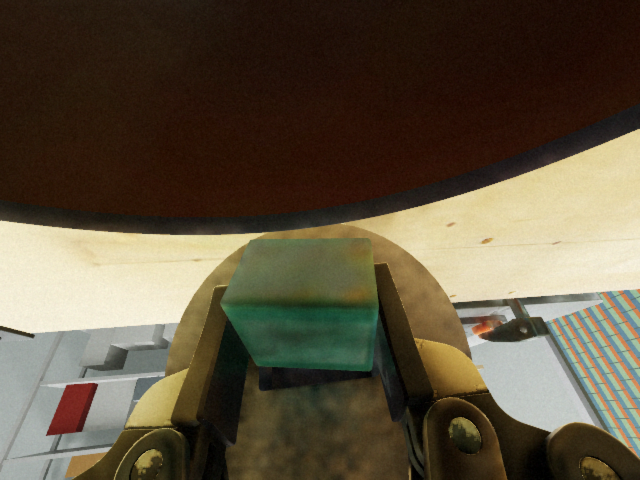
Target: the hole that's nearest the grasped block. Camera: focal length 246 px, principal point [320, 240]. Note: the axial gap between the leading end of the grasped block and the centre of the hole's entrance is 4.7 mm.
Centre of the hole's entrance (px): [315, 339]
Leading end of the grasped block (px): [315, 334]
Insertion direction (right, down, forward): [0.05, 0.55, 0.84]
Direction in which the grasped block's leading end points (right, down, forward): [0.08, 0.76, 0.64]
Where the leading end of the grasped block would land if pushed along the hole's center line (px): [316, 337]
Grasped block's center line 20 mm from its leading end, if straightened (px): [311, 319]

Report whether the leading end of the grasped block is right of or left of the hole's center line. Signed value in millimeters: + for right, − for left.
0.3

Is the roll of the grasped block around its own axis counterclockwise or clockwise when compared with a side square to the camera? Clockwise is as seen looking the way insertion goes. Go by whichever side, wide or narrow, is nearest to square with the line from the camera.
Clockwise

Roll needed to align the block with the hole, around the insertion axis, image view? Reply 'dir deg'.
ccw 10

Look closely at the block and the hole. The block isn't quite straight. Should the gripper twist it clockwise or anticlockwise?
anticlockwise

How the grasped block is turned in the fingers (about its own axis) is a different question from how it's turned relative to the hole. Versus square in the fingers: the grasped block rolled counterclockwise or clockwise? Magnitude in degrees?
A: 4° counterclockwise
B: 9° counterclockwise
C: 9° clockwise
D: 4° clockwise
C

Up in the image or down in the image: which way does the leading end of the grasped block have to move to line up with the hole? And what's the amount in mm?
0.9 mm down

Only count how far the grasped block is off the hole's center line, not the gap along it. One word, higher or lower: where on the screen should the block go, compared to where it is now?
lower

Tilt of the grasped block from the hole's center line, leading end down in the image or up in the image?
Down

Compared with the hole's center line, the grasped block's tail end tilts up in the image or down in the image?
Up

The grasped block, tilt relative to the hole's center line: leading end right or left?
Right

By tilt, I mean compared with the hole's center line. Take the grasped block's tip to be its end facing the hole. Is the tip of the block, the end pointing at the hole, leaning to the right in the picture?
Yes
